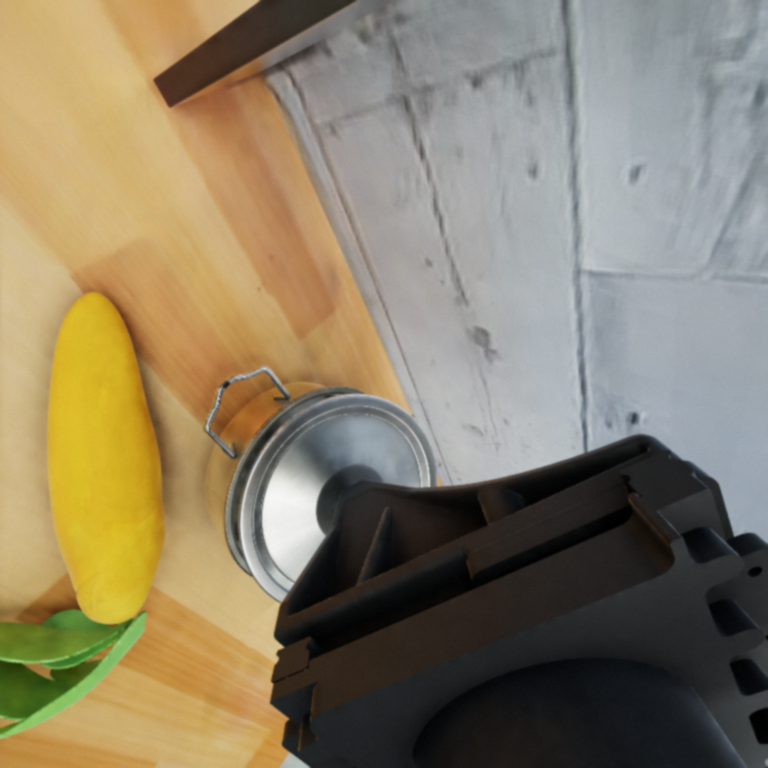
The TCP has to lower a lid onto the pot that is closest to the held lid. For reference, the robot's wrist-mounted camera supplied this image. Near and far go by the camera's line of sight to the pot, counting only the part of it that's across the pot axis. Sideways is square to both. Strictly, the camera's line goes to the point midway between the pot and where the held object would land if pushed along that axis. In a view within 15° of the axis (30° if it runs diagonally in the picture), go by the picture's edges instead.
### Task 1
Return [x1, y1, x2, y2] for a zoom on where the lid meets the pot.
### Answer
[150, 310, 470, 630]
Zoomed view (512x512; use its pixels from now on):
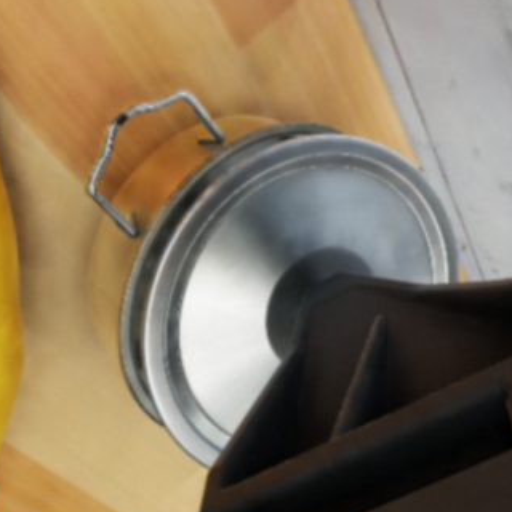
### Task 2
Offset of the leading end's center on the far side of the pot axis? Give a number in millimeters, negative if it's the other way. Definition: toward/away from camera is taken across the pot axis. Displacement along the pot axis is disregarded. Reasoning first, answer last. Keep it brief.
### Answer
Leading end at [319, 305], pot at [277, 280]
Gap along the axis ≈ 17.6 mm
Pushed straight on, it lands at [280, 282]
Its miss has a component of 3.5 px further from the camera
Scale that way ≈ 2.23 px/mm
Offset = 3.5 / 2.23 = 1.6 mm
Answer: 1.6
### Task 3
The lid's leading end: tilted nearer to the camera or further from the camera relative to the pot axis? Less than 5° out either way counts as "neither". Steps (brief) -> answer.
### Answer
If it were straight, the lid would be seen about 51° from end-on
It's seen about 34° from end-on
Its back end leans 51 - 34 = 17° nearer to the camera, so its leading end points further from the camera
Answer: further
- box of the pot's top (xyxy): [120, 121, 388, 438]
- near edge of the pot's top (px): [162, 209]
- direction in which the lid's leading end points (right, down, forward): [-0.53, -0.07, 0.85]
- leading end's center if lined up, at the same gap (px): [315, 304]
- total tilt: 18°
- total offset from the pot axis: 1.6 mm
